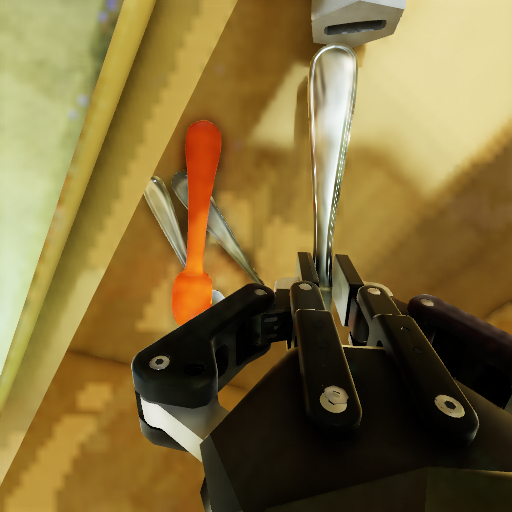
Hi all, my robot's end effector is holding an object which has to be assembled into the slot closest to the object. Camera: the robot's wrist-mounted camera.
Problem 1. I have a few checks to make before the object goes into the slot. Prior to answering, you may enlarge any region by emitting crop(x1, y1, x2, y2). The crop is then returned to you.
crop(250, 10, 500, 260)
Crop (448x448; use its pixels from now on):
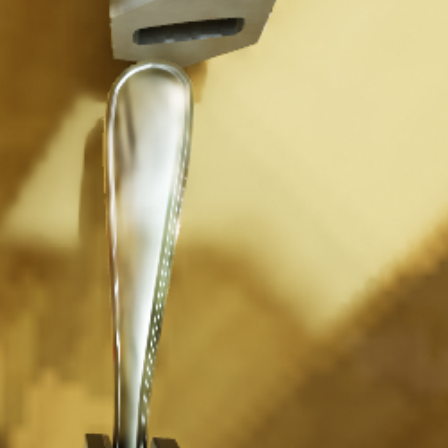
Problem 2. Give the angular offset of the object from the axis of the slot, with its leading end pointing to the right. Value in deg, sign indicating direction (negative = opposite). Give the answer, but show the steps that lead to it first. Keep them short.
Leading end at [151, 63]
50 mm back along its center line: [140, 266]
If it were straight, that would be at [143, 266]
The difference has a component of 2.8 px to the left
At about 3.71 px/mm, that's 2.8 / 3.71 = 0.8 mm
Its tail end leans asin(0.8 / 50) = 1° that way, so its leading end points to the right
Final answer: 1
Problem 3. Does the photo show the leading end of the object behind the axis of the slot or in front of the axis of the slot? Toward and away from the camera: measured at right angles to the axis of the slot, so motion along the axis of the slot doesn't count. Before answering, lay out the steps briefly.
Leading end at [151, 63], slot at [187, 31]
Gap along the axis ≈ 3.2 mm
Pushed straight in, it lands at [152, 49]
Its miss has a component of 13.4 px away from the viewer
Scale that way ≈ 1.92 px/mm
Offset = 13.4 / 1.92 = 7.0 mm
Final answer: Behind
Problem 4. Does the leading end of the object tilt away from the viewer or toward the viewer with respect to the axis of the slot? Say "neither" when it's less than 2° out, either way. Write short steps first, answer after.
If it were straight, the object would be seen about 69° from end-on
It's seen about 69° from end-on
Its tail end leans 69 - 69 = 0°
Final answer: neither
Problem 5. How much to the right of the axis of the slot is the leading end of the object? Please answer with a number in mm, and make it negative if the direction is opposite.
-8.2
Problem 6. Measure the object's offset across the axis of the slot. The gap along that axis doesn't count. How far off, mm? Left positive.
8.2 mm
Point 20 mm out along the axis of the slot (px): [182, 122]
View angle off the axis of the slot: 67°
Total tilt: 1°
